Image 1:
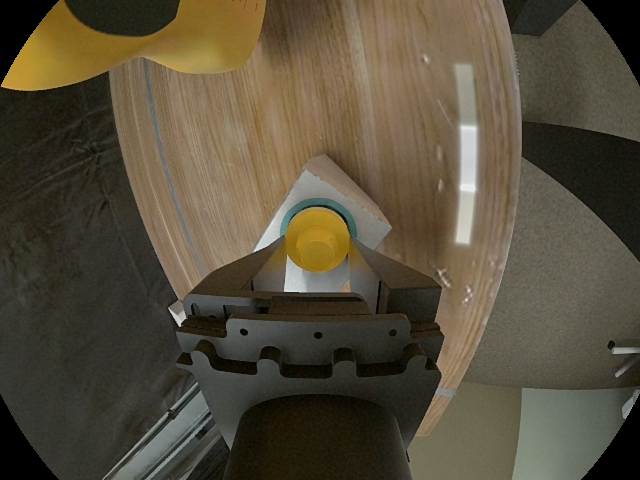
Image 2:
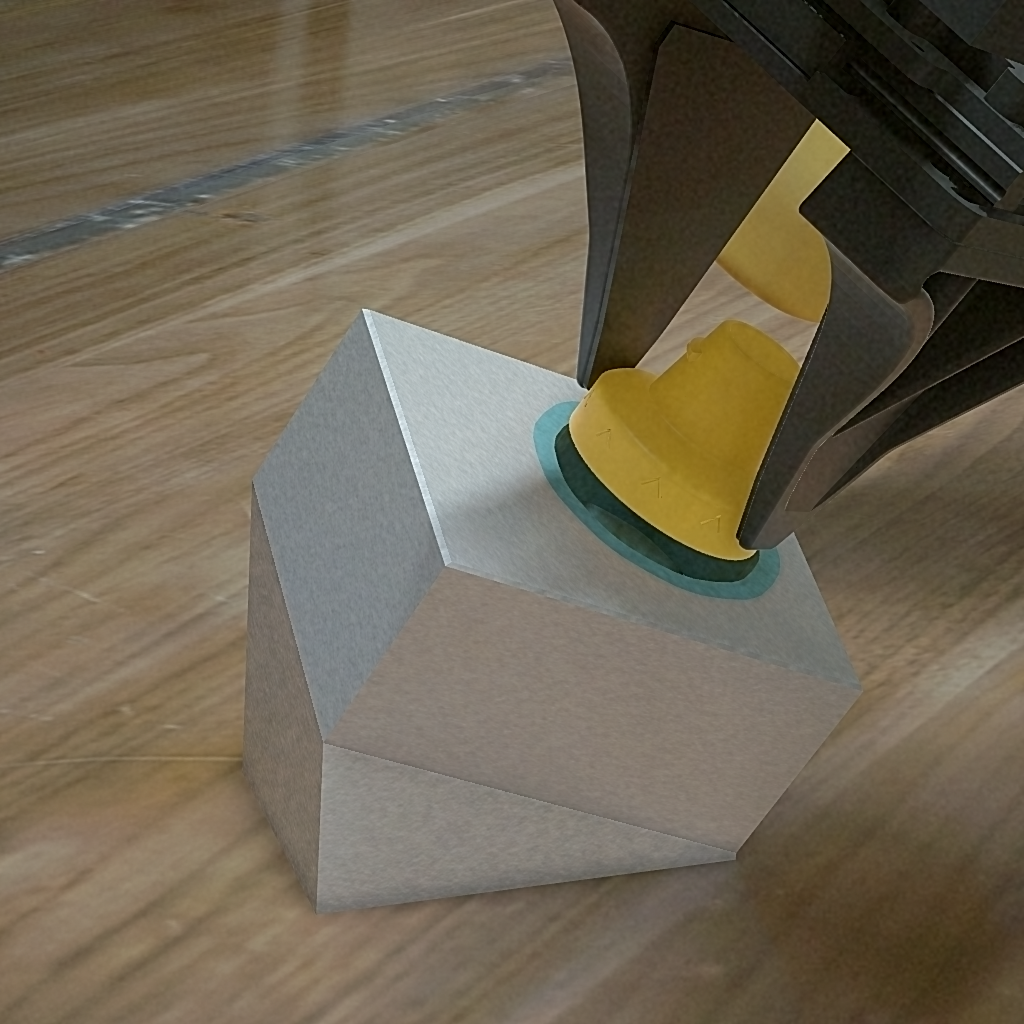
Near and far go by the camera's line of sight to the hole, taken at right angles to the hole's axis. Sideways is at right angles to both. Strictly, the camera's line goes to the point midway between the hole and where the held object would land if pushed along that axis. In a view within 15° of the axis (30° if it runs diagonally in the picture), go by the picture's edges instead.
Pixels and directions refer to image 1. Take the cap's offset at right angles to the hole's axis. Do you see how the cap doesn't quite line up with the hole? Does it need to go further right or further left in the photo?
It needs to go further right.

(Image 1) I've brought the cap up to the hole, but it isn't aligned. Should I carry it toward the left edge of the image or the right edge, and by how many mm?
The right edge, 0.7 mm

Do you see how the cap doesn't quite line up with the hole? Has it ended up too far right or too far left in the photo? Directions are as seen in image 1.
It's ended up too far left.

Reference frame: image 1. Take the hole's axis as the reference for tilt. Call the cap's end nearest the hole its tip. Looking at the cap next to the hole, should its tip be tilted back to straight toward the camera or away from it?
Its tip should be tilted back toward the camera.
